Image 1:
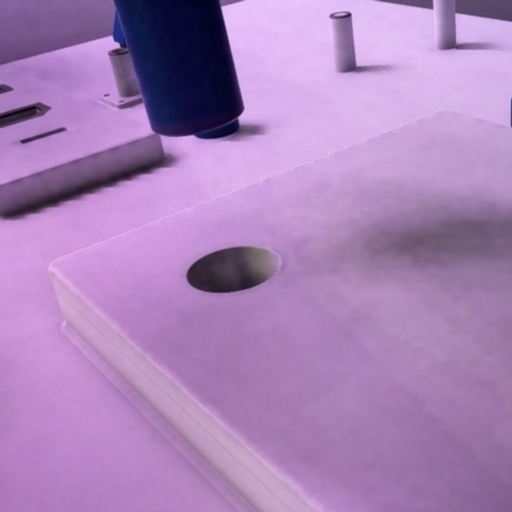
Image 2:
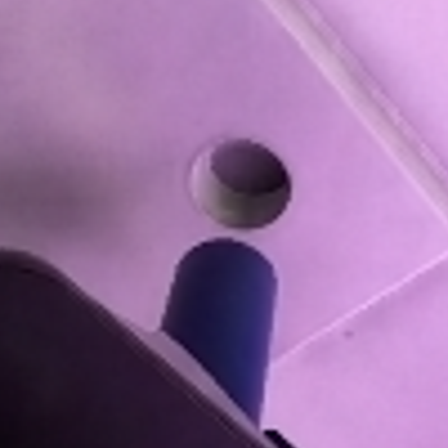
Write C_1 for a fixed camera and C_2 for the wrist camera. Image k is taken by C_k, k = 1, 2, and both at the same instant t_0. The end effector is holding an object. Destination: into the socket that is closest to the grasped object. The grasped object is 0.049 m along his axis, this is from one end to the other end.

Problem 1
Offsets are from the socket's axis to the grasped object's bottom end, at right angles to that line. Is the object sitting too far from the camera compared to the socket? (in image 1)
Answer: Yes
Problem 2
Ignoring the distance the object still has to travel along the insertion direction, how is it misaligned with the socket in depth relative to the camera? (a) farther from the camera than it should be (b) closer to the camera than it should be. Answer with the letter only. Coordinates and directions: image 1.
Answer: a
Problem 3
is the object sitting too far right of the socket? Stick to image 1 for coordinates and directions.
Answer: no
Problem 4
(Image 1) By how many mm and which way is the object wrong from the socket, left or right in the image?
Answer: 0.9 mm left
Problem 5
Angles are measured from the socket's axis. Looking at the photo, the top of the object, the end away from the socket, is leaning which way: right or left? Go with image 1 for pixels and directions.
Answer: left
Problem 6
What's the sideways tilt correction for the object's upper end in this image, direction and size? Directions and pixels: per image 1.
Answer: Right, 3°
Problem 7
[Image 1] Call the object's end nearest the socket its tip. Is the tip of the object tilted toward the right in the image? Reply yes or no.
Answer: yes
